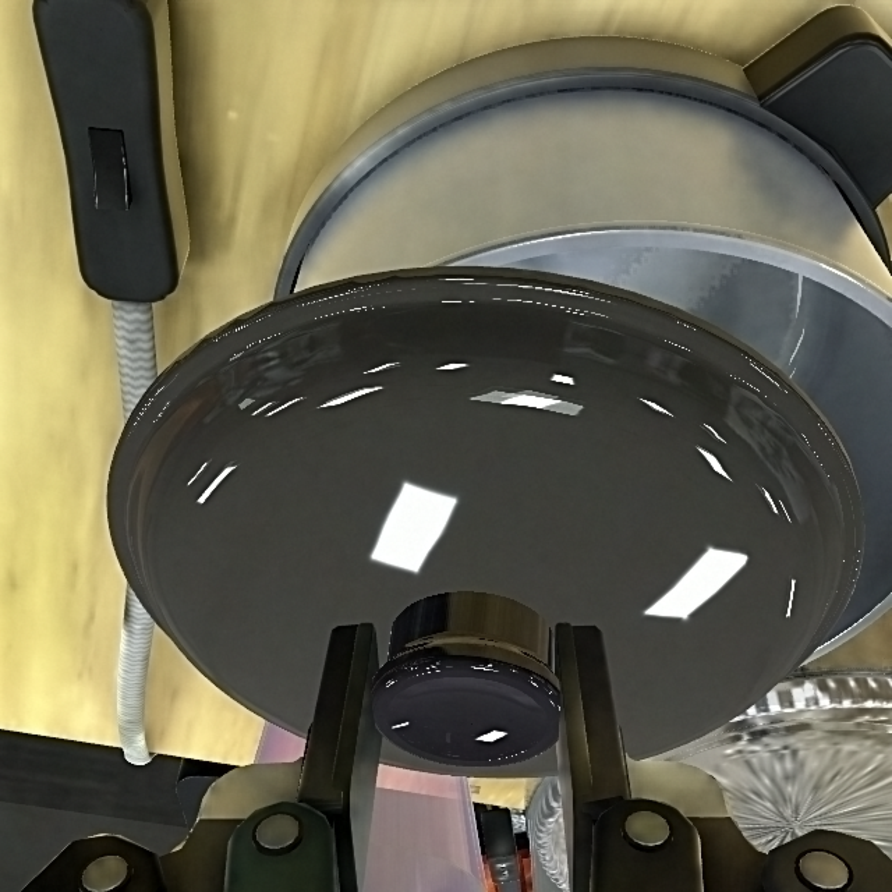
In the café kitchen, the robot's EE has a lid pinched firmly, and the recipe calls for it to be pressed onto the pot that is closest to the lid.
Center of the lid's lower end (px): (477, 568)
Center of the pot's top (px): (596, 532)
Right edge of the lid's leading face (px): (857, 565)
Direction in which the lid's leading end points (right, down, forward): [0.07, -0.71, 0.70]
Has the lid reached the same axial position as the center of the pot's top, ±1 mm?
No
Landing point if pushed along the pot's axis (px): (476, 523)
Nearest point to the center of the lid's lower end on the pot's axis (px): (602, 577)
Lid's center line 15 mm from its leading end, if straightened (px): (478, 644)
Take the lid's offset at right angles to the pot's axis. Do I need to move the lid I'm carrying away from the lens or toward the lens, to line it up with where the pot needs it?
I need to move it away from the lens.
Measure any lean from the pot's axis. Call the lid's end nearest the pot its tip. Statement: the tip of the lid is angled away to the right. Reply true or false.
true
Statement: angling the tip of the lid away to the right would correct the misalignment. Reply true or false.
false
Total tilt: 4 degrees
